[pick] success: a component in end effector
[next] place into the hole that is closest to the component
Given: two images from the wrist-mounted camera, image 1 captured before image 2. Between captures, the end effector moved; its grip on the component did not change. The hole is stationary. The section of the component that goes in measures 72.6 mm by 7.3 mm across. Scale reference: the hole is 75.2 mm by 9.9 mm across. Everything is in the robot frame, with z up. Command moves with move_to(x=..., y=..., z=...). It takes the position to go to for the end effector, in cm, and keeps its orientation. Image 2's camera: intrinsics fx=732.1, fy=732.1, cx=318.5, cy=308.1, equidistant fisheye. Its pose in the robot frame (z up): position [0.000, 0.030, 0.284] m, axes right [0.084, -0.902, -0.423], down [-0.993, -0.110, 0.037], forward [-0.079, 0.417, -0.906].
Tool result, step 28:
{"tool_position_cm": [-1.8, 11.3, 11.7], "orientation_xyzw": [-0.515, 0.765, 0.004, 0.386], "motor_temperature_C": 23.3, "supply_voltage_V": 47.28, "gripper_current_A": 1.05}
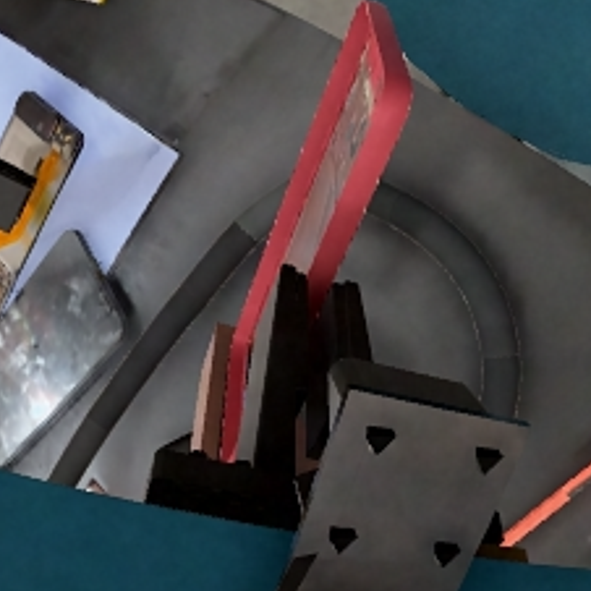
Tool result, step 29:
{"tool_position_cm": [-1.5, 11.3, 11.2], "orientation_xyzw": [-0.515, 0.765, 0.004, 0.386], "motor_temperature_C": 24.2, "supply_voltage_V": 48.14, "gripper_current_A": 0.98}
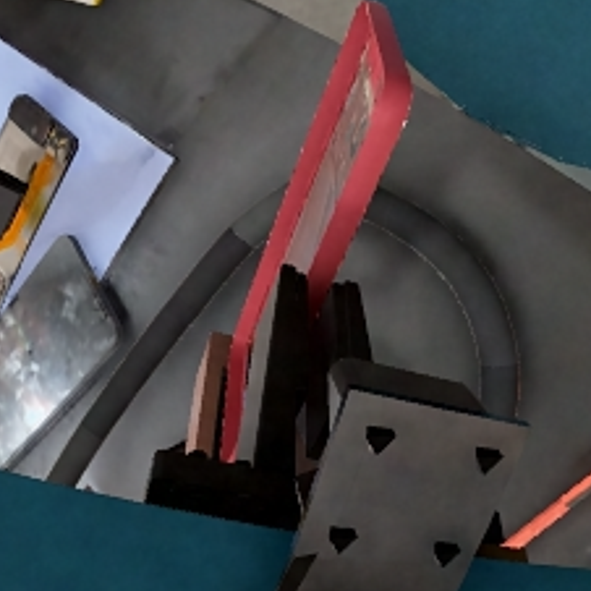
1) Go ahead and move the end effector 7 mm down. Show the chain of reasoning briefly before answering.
Now at [-1.5, 11.3, 11.2]
Move by [0.0, 0.0, -0.7]
x: -1.5 + 0.0 = -1.5
y: 11.3 + 0.0 = 11.3
z: 11.2 - 0.7 = 10.5
=> move_to(x=-1.5, y=11.3, z=10.5)
